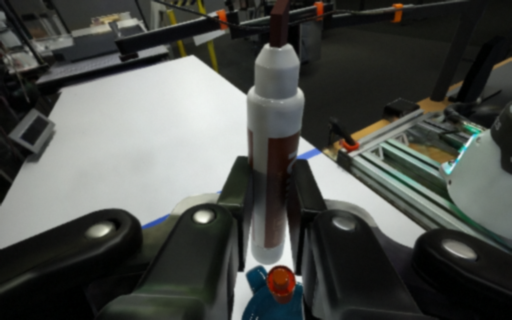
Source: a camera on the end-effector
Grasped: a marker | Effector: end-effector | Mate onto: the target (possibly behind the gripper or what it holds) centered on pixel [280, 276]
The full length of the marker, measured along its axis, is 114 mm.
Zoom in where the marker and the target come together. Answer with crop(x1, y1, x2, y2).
crop(210, 190, 330, 310)
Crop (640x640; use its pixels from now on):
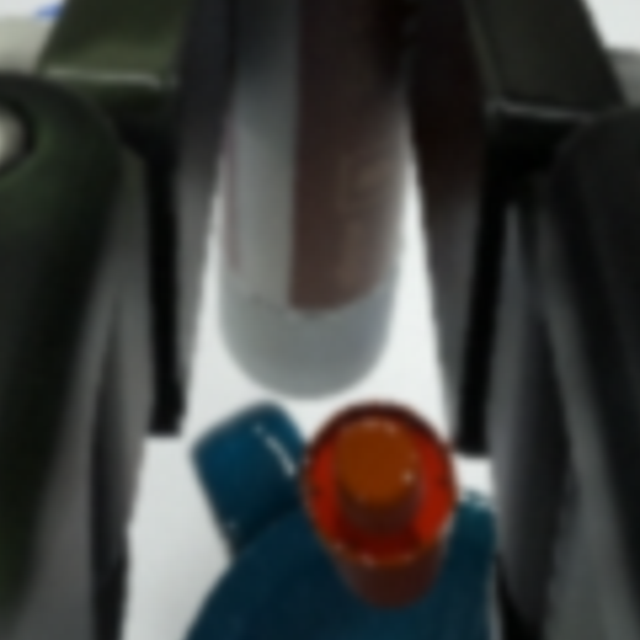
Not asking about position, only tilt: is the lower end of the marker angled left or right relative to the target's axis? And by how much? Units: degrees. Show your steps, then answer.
Lower end at [304, 315]
30 mm back along its center line: [313, 144]
If it were straight, that would be at [271, 145]
The difference has a component of 42.2 px right
At about 11.3 px/mm, that's 42.2 / 11.3 = 3.7 mm
Its tail end leans asin(3.7 / 30) = 7° that way, so its lower end points left
Final answer: Left, 7°
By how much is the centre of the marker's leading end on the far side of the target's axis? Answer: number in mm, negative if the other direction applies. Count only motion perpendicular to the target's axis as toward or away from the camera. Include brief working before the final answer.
Lower end at [304, 315], target at [375, 459]
Gap along the axis ≈ 29.0 mm
Pushed straight on, it lands at [328, 436]
Its miss has a component of 31.2 px away from the camera
Scale that way ≈ 8.71 px/mm
Offset = 31.2 / 8.71 = 3.6 mm
Final answer: 3.6
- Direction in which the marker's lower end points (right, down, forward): [0.00, 0.76, 0.65]
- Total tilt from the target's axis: 7°
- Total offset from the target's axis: 6.2 mm
